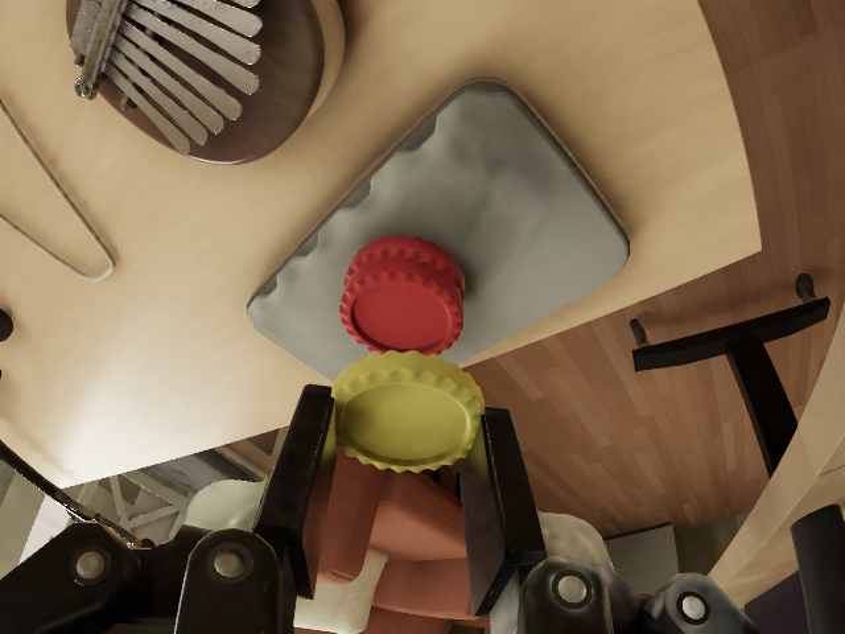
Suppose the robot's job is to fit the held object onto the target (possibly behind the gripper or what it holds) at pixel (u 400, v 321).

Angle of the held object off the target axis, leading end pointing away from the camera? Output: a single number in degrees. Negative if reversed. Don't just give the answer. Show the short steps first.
Leading end at [406, 407]
10 mm back along its center line: [403, 446]
If it were straight, that would be at [399, 449]
The difference has a component of 3.8 px closer to the camera
At about 2.34 px/mm, that's 3.8 / 2.34 = 1.6 mm
Its back end leans asin(1.6 / 10) = 9° that way, so its leading end points farther from the camera
So: 9
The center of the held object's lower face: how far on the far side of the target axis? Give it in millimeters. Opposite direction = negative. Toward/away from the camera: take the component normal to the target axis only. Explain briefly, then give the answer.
Leading end at [406, 407], target at [400, 321]
Gap along the axis ≈ 27.5 mm
Pushed straight on, it lands at [420, 313]
Its miss has a component of 11.7 px closer to the camera
Scale that way ≈ 2.78 px/mm
Offset = 11.7 / 2.78 = 4.2 mm
So: -4.2
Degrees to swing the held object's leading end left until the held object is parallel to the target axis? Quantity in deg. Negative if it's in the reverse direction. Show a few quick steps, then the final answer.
Leading end at [406, 407]
10 mm back along its center line: [403, 446]
If it were straight, that would be at [399, 449]
The difference has a component of 3.2 px right
At about 5.22 px/mm, that's 3.2 / 5.22 = 0.6 mm
Its back end leans asin(0.6 / 10) = 3° that way, so its leading end points left
So: -3
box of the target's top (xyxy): [339, 272, 463, 361]
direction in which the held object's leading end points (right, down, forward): [0.02, -0.60, 0.80]
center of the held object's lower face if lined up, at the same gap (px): [382, 413]
